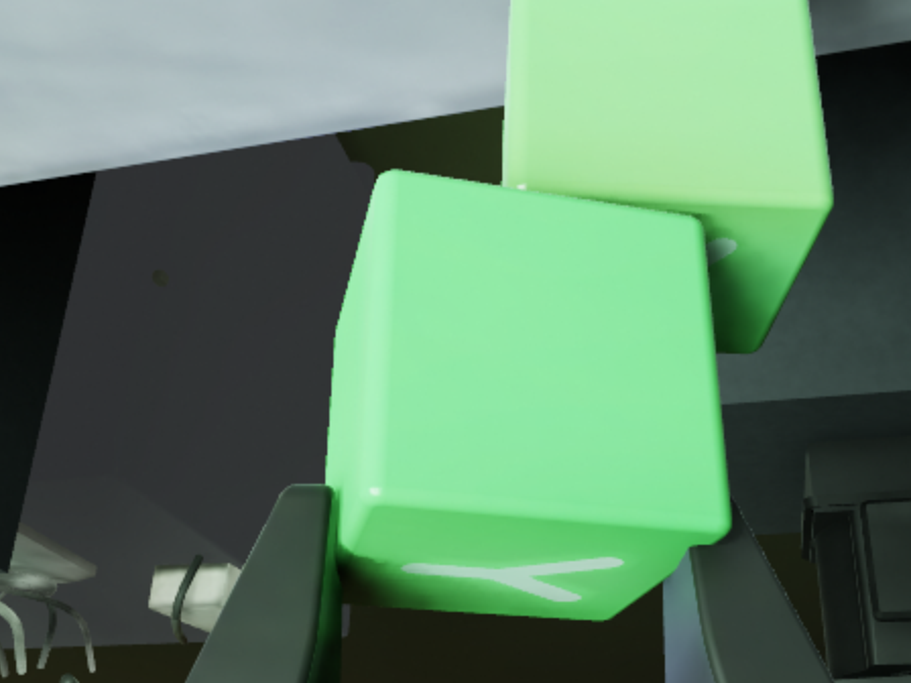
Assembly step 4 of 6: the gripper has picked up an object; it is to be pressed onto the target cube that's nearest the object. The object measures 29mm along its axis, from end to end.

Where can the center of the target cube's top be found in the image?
[649, 285]
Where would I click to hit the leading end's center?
[505, 277]
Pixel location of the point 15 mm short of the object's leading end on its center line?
[506, 419]
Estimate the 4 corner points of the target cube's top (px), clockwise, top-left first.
[506, 190], [841, 203], [760, 359], [496, 349]
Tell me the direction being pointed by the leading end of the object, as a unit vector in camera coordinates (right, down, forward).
[-0.01, -0.90, 0.43]
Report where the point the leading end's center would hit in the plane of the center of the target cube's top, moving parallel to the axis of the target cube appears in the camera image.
[505, 264]
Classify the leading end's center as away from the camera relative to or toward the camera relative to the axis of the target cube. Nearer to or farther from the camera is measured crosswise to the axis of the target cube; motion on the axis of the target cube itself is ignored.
Toward
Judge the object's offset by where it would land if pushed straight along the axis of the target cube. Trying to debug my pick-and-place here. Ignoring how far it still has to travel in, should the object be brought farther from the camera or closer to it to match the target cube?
Farther
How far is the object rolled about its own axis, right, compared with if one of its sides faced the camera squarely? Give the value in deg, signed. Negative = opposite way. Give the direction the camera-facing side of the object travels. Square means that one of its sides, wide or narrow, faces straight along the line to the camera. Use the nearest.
15
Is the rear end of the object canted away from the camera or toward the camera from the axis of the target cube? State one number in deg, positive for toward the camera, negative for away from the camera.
0
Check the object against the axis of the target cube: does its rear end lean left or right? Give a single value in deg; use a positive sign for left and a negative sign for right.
-1
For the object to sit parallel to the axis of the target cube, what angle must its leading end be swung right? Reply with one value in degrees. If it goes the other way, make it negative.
1
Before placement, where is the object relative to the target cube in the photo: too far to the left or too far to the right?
It's too far to the left.
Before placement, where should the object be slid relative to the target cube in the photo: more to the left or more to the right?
It should be slid more to the right.
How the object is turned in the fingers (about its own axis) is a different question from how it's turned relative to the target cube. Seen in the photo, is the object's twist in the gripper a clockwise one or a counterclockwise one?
It's a clockwise twist.
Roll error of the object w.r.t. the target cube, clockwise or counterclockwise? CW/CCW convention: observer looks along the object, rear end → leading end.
Clockwise
